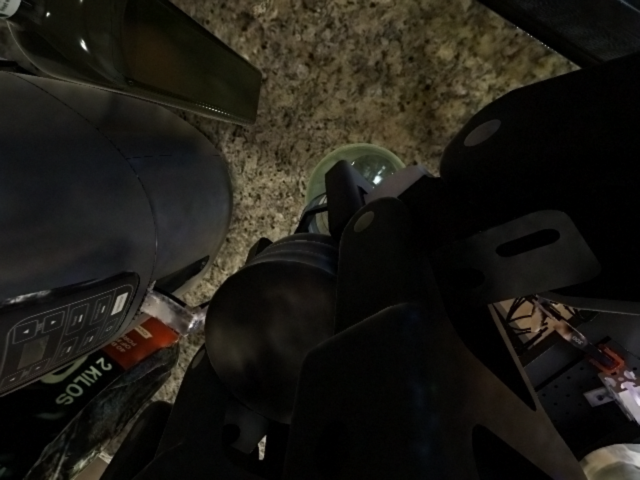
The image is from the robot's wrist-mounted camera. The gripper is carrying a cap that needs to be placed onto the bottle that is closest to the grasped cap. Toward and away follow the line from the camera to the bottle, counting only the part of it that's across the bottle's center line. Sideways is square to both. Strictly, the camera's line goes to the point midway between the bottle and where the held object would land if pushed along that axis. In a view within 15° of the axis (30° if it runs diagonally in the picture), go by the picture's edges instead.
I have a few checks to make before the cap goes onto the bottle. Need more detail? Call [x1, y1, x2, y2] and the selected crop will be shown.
[160, 190, 410, 440]
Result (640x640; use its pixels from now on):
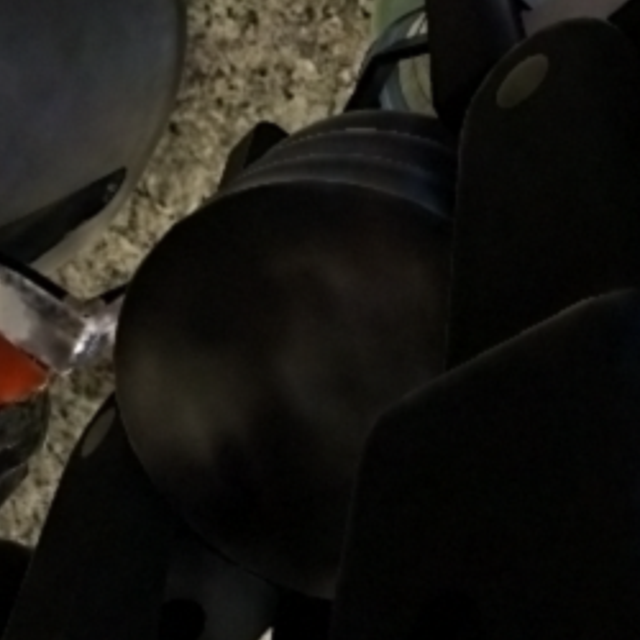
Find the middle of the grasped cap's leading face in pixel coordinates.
[395, 278]
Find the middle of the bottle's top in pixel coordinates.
[432, 135]
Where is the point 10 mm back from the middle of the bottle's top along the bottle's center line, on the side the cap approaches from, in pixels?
[416, 158]
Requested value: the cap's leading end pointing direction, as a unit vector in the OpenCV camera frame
[0.20, -0.27, 0.94]
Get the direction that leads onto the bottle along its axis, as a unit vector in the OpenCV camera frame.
[0.21, -0.25, 0.95]
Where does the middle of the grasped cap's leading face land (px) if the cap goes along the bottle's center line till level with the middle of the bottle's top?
[454, 163]
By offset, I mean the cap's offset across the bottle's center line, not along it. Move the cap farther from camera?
No
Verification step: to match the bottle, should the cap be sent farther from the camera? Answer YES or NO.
NO
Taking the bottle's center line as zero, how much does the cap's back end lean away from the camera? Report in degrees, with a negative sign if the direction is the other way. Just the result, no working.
1
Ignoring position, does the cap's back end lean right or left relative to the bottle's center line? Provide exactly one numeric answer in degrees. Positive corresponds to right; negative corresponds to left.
1
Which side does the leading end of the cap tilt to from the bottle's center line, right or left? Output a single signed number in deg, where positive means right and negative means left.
-1
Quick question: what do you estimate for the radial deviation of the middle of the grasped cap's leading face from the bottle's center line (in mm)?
4.4
